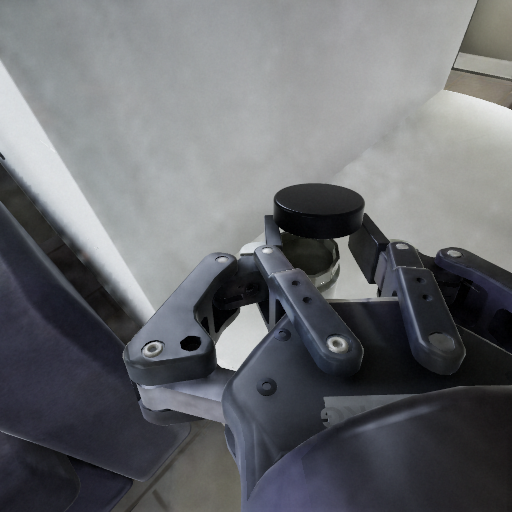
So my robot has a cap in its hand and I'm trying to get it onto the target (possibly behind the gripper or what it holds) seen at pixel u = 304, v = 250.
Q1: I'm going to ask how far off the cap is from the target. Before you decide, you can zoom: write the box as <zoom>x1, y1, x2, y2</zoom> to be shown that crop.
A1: <zoom>230, 150, 390, 310</zoom>
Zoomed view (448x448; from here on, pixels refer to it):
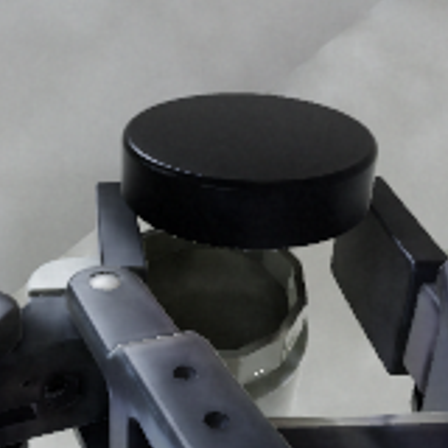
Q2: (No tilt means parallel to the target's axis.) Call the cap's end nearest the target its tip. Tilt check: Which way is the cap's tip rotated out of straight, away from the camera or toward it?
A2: The tip is rotated 18.1° toward the camera.
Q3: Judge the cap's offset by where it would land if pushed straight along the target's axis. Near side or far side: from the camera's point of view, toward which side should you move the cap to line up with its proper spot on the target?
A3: Near side
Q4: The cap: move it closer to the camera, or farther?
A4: Closer
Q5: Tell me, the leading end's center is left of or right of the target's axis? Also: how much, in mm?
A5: 4.7 mm right
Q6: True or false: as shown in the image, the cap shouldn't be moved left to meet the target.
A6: False
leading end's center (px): [242, 192]
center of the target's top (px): [209, 282]
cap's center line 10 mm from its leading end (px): [247, 142]
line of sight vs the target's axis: 41.4°
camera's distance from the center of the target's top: 17.7 cm
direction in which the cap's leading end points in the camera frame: [0.02, 0.85, 0.53]
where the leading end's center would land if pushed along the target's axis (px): [233, 269]
